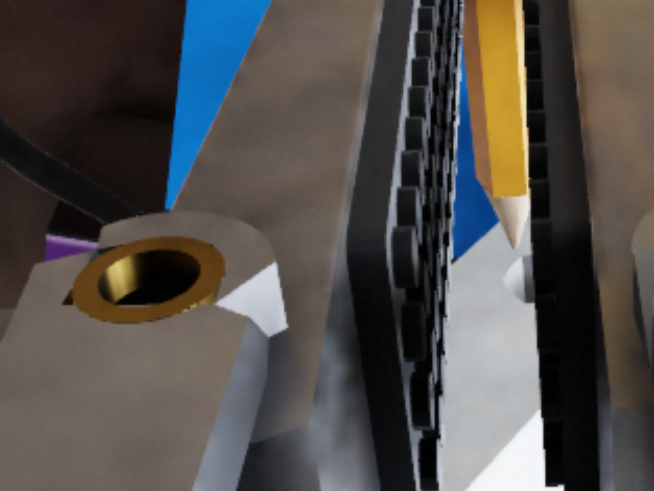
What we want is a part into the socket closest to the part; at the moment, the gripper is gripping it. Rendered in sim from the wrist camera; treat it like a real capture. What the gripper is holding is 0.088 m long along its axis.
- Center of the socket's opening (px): x=545, y=278
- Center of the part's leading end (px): x=514, y=248
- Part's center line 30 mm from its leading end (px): x=500, y=53
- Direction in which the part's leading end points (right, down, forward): [0.02, 0.69, 0.72]
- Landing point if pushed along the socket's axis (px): x=515, y=261
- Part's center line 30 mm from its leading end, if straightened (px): x=497, y=29
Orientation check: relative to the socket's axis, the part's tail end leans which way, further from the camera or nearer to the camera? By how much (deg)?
Nearer, 9 deg
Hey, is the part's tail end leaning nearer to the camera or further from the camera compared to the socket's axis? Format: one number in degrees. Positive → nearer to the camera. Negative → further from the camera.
9
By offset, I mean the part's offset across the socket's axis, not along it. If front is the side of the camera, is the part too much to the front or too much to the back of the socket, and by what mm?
Too much to the back, 3.6 mm.
